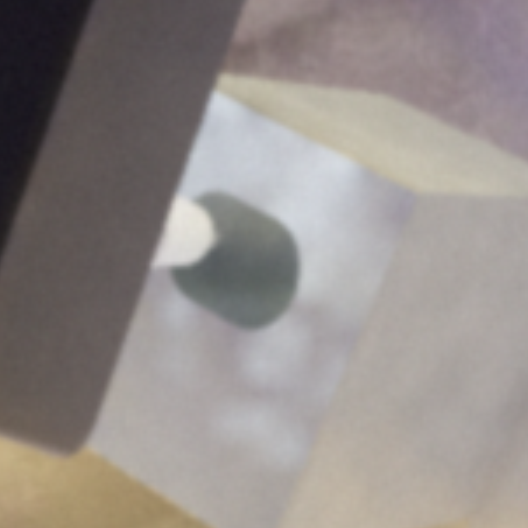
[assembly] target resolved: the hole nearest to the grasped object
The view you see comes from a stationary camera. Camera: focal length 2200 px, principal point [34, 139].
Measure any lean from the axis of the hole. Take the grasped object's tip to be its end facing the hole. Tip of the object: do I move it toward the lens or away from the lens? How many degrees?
Toward the lens, 15°
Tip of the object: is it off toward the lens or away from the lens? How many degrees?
Away from the lens, 15°
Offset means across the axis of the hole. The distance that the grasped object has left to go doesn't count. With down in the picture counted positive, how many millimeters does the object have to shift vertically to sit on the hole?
2.9 mm
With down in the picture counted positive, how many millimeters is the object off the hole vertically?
-2.9 mm
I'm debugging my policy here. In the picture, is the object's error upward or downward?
Upward
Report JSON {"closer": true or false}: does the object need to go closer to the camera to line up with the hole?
{"closer": true}
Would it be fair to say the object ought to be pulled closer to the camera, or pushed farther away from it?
pulled
